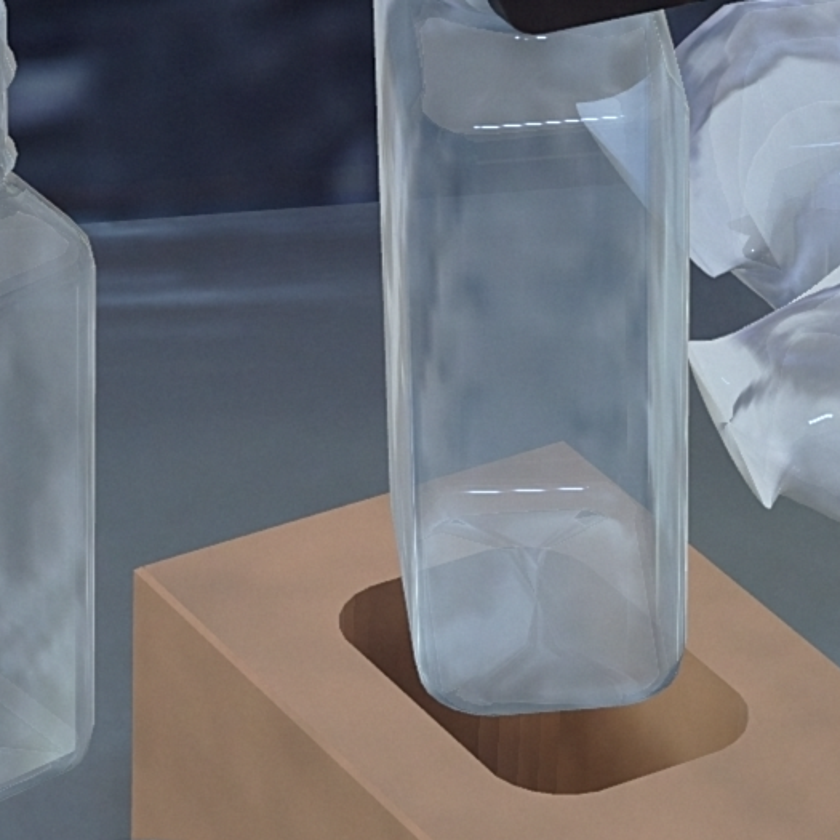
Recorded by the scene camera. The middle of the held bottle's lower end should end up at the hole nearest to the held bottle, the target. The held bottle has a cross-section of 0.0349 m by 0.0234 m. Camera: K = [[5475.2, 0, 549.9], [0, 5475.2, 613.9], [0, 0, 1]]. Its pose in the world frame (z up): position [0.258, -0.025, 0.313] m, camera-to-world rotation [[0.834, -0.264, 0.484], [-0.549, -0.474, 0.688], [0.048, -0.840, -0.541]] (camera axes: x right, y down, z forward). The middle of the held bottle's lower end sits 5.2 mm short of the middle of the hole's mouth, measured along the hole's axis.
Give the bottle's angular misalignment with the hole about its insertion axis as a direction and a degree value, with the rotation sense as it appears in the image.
clockwise 27 deg
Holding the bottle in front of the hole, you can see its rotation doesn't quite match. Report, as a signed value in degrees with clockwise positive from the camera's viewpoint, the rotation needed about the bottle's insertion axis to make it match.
-27 degrees
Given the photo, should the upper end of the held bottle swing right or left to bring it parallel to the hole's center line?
Right
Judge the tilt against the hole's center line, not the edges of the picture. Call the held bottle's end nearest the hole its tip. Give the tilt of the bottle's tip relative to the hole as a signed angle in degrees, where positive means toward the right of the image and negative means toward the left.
+3°
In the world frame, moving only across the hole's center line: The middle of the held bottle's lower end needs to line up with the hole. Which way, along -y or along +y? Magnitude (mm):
1.6 mm -y
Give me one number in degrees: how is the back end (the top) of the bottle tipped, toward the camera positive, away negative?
+4°
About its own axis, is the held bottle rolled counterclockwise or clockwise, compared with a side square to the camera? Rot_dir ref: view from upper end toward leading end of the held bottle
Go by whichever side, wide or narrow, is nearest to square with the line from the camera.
Counterclockwise
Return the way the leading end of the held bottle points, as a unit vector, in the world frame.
[0.08, 0.02, -1.00]
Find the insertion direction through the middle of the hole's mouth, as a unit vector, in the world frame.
[0.00, 0.00, -1.00]
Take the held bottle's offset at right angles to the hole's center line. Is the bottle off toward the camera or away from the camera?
away from the camera
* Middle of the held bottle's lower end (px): (536,607)
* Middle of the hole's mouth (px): (541,666)
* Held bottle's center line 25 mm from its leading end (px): (533,369)
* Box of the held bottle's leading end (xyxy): [398, 493, 679, 728]
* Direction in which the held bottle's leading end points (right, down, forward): [0.01, 0.81, 0.59]
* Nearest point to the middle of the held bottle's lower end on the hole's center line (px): (544,616)
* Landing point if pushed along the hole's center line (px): (533,657)
